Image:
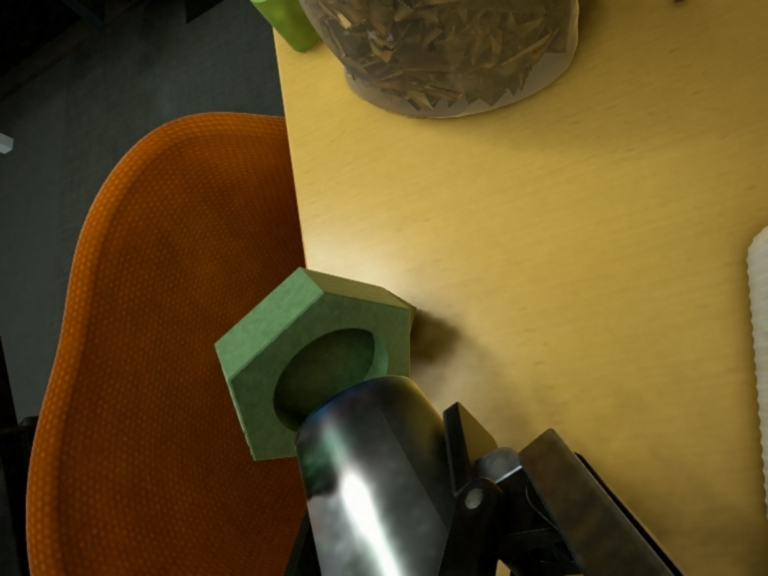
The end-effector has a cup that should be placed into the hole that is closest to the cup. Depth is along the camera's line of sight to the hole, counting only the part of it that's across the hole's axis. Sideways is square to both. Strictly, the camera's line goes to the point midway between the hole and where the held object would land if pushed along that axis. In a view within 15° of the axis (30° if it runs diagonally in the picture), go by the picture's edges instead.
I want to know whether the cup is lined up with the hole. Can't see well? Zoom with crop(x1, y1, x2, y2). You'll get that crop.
crop(150, 146, 580, 576)
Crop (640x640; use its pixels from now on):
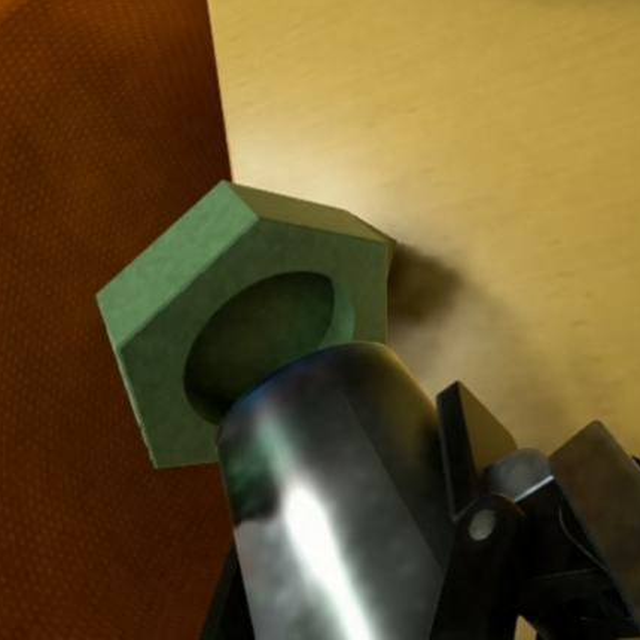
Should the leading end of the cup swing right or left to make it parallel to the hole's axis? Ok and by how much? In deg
10.1 deg left
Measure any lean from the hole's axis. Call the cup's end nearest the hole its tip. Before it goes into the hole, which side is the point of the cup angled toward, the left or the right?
It's angled toward the right.
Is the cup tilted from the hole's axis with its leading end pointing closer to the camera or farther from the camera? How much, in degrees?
12.7 deg closer
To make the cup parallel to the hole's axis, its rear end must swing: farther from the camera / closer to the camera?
closer
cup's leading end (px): (309, 400)
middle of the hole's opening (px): (276, 352)
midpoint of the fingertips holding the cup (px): (368, 473)
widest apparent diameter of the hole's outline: 193 px
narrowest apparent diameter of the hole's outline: 128 px
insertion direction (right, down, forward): [-0.53, -0.41, 0.74]
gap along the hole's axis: 21.3 mm
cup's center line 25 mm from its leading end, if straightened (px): (358, 469)
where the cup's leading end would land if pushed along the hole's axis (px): (275, 353)
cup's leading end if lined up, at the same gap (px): (309, 399)
